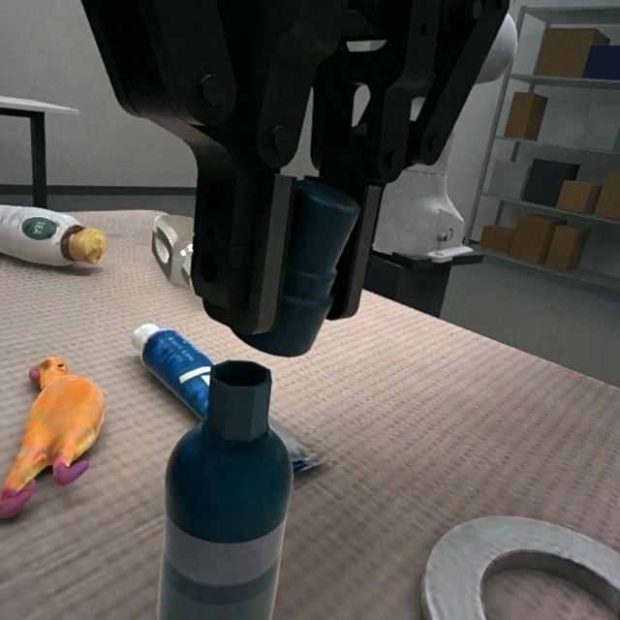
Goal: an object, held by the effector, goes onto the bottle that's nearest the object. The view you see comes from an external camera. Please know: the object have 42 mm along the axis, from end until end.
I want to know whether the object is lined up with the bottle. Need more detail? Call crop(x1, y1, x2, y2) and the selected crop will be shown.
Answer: crop(100, 30, 480, 410)
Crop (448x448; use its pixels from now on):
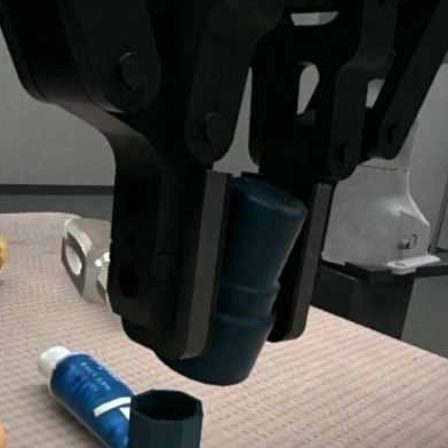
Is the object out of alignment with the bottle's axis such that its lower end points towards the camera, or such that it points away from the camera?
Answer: Away
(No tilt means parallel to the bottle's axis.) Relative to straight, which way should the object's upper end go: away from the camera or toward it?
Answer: Its upper end should go away from the camera.
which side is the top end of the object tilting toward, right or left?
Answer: right
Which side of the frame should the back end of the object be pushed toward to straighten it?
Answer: Left
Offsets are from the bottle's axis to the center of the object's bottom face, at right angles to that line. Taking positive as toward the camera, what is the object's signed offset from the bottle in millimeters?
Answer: +3.1 mm
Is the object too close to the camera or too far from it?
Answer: Too close
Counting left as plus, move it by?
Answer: 6.6 mm
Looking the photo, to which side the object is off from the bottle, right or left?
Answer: Right
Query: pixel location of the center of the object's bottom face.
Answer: [200, 356]
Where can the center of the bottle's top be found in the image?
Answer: [166, 405]
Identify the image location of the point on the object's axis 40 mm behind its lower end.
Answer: [261, 199]
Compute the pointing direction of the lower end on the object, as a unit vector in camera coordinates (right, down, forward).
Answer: [-0.35, 0.82, 0.45]
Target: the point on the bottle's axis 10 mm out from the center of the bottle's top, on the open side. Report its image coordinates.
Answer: [170, 368]
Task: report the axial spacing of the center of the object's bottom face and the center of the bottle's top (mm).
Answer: 15.2 mm
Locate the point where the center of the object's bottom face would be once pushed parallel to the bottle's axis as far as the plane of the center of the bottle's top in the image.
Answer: [193, 413]
